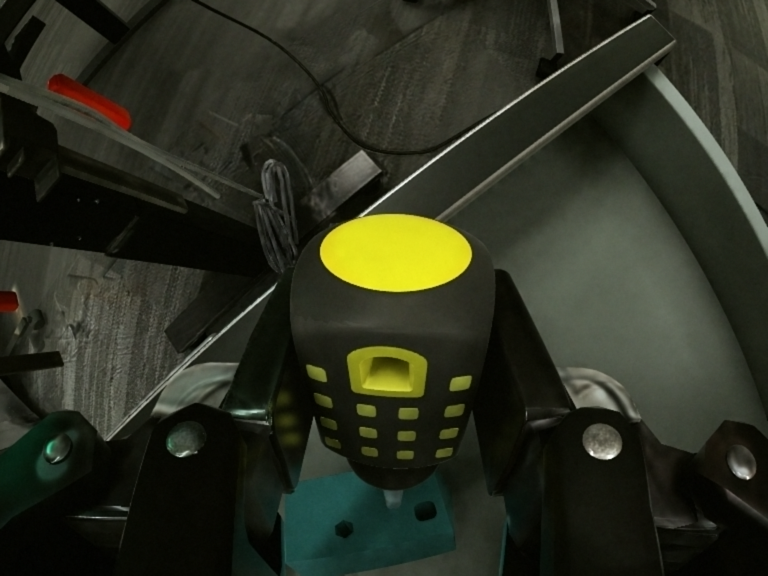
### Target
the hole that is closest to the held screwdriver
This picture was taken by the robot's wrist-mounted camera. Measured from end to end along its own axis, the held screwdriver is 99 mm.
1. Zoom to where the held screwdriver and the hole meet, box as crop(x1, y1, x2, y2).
crop(340, 420, 480, 560)
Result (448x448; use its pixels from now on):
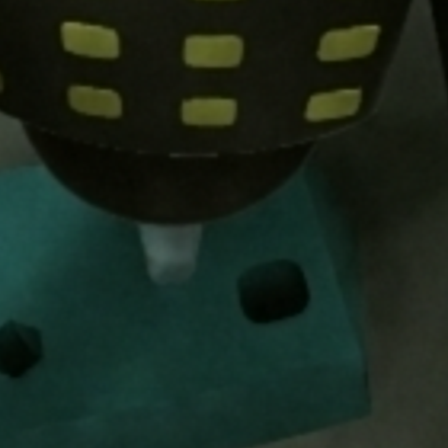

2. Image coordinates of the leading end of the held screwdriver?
(169, 275)

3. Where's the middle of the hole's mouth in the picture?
(272, 291)

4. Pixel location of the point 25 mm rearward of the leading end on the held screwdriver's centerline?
(170, 177)

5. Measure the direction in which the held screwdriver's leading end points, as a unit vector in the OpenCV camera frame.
[0.01, 0.80, 0.60]

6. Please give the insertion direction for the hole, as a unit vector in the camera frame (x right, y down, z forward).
[0.19, 0.84, 0.50]

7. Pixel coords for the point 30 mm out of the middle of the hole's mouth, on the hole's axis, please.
(236, 159)

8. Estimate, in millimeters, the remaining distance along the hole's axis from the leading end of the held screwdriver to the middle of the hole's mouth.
12.2 mm

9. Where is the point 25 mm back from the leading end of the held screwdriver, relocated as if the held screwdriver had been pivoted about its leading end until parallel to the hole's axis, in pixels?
(119, 155)

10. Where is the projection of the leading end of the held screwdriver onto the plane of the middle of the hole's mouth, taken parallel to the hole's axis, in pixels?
(188, 320)

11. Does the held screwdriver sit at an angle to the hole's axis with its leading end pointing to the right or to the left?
Left

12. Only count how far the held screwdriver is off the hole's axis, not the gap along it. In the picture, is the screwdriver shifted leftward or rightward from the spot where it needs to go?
It's shifted leftward.

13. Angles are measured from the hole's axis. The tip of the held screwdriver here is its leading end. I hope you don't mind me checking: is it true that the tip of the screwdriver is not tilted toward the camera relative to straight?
Yes

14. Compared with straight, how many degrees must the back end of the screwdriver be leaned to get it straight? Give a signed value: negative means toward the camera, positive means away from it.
+8°
